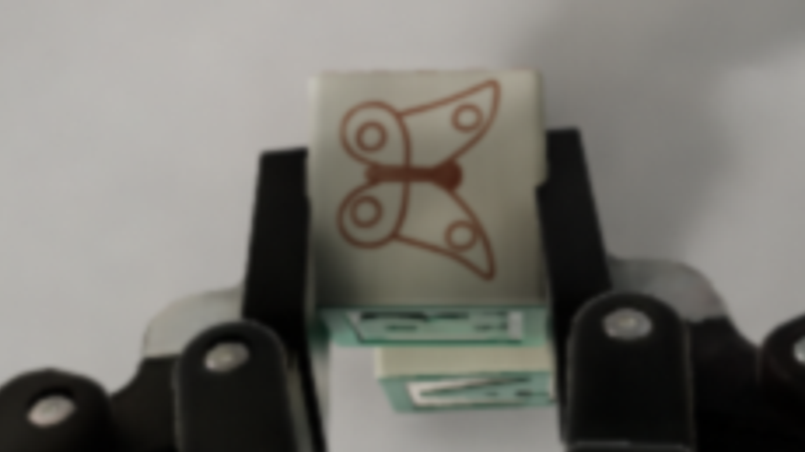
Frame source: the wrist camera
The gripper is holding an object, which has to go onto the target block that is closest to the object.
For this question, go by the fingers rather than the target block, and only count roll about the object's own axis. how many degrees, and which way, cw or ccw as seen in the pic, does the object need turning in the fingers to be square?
4° ccw
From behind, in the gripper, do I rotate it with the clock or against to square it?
against
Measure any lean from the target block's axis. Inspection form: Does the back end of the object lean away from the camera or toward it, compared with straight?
The back end leans 2° toward the camera.
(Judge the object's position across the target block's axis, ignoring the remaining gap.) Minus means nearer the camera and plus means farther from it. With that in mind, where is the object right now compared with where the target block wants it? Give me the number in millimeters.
+4.4 mm
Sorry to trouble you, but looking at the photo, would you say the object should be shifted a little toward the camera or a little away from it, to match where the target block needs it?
toward
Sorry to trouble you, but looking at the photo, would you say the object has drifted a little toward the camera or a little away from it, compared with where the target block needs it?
away
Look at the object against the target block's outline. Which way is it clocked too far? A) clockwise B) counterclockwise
A
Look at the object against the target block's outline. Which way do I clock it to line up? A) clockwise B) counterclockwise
B
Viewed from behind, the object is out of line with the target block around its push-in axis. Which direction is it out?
Clockwise
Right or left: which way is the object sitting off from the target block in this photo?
left
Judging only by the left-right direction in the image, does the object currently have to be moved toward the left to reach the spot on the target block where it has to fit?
No
